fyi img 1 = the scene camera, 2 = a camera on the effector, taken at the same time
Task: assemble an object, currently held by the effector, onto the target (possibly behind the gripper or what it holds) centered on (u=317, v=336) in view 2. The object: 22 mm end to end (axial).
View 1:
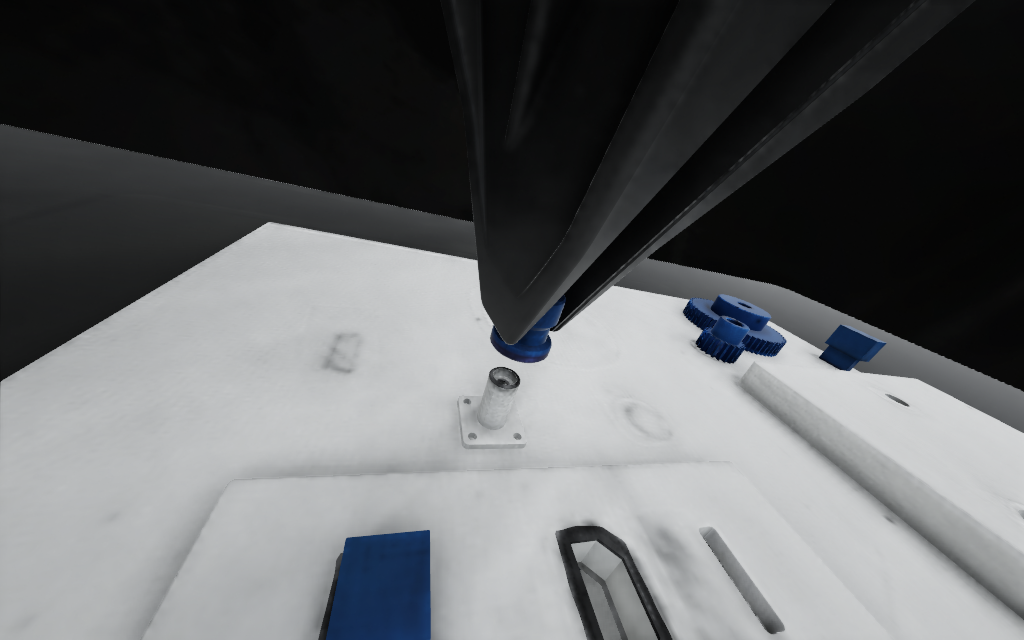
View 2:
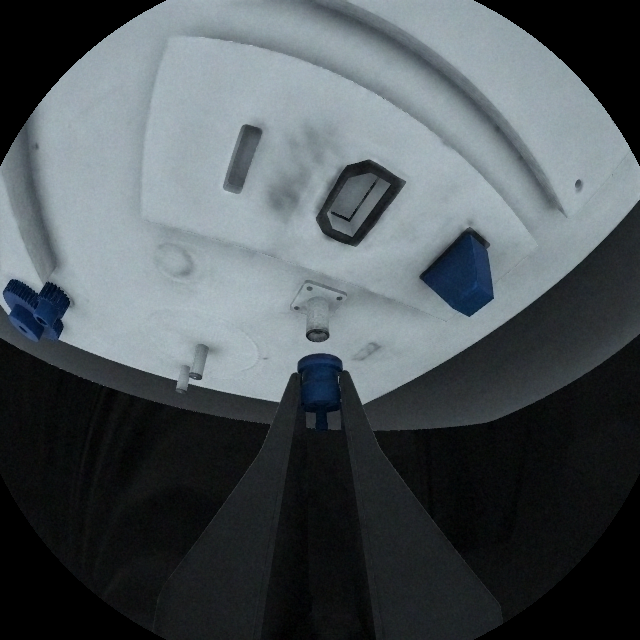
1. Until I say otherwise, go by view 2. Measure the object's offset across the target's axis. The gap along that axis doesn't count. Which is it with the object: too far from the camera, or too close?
Too close to the camera, 1.7 mm.
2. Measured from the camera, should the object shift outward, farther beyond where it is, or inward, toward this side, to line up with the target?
Outward
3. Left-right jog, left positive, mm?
0.7 mm
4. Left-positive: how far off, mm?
-0.7 mm
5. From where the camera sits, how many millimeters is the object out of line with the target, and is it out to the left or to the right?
0.7 mm, to the right
